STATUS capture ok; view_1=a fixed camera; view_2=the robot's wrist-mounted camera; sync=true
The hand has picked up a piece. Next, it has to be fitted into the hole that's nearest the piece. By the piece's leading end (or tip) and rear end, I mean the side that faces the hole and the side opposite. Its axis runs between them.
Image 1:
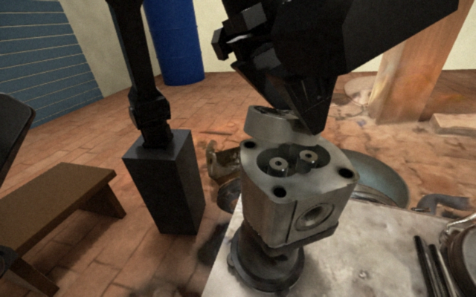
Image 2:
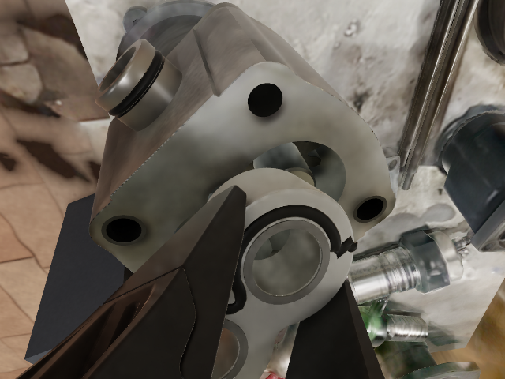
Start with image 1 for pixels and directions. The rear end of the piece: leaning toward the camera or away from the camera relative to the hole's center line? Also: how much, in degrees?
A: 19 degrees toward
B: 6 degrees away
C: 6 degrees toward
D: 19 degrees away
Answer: D

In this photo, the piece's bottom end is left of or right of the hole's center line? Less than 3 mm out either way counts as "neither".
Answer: left

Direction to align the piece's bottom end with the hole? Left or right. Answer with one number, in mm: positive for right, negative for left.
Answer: 15

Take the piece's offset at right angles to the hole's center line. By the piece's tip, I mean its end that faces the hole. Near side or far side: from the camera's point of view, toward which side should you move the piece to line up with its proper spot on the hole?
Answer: Near side
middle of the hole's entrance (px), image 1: (293, 157)
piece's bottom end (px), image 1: (280, 136)
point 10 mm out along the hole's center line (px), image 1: (294, 149)
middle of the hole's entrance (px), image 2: (256, 219)
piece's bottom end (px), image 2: (225, 268)
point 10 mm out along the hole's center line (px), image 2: (263, 238)
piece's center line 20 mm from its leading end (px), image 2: (243, 305)
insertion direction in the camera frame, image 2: [-0.22, -0.61, 0.76]
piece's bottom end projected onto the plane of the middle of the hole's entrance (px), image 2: (216, 223)
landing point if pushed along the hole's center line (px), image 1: (278, 153)
